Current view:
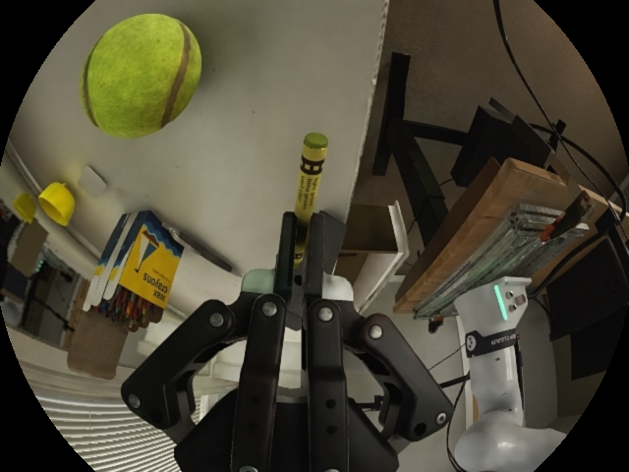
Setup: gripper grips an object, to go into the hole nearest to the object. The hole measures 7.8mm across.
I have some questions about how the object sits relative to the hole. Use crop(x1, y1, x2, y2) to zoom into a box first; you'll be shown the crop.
crop(260, 200, 360, 300)
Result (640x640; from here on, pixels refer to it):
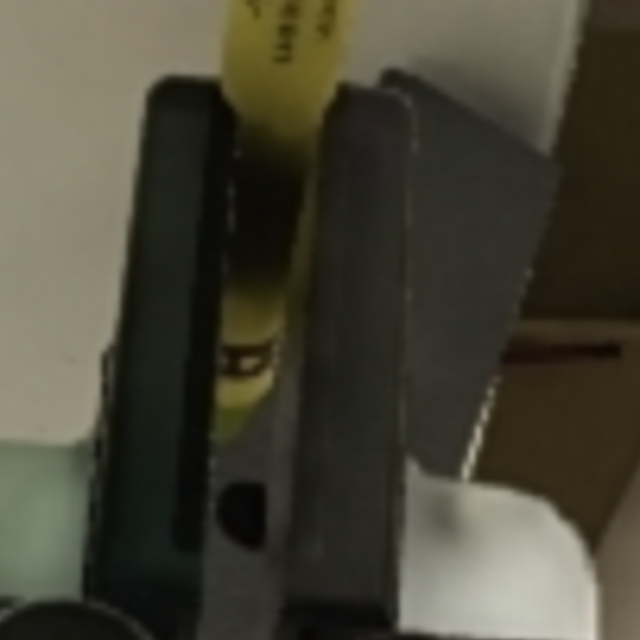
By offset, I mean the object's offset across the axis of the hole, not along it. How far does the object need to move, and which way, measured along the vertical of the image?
4.9 mm toward the bottom
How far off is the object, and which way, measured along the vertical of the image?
4.9 mm toward the top
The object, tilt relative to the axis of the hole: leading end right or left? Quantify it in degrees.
Right, 16.4 degrees
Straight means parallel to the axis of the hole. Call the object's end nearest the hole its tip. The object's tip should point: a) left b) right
a
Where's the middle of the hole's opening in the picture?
(251, 515)
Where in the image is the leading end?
(220, 430)
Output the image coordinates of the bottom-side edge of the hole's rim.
(250, 550)
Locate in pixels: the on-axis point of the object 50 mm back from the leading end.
(271, 125)
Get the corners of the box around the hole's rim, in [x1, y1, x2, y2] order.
[215, 480, 286, 550]
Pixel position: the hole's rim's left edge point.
(215, 508)
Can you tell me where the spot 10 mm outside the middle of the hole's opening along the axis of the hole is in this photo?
(288, 480)
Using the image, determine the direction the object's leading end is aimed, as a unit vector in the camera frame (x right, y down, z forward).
[-0.14, 0.55, 0.82]
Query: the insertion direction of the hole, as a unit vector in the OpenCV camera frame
[-0.42, 0.51, 0.75]
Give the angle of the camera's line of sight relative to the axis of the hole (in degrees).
30.0 degrees
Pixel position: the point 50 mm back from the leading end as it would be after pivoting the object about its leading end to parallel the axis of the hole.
(464, 156)
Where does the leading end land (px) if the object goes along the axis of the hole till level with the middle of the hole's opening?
(193, 461)
